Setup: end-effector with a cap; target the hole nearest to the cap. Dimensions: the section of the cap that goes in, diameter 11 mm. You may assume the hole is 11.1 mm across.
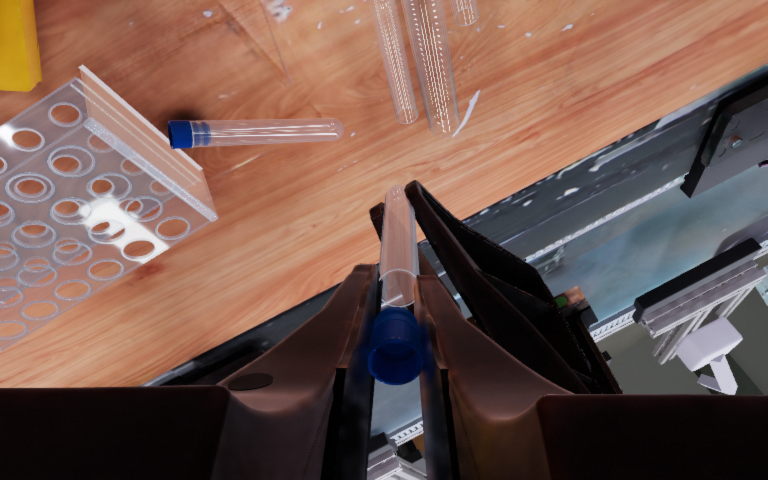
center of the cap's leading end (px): (395, 322)
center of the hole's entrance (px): (398, 288)
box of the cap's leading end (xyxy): [374, 303, 417, 339]
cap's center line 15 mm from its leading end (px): (395, 358)
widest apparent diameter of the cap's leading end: 43 px
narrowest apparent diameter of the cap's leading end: 36 px
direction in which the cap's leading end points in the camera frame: [0.03, -0.41, 0.91]
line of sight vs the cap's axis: 33°
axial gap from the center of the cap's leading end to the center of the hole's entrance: 12.4 mm
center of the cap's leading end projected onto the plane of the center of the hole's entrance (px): (396, 297)
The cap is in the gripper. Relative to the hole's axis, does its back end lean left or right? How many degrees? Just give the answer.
0°
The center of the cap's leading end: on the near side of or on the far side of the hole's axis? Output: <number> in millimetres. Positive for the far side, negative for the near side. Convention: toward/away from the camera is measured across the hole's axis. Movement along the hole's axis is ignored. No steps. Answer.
+2.7
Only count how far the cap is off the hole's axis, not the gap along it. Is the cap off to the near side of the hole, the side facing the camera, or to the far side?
far
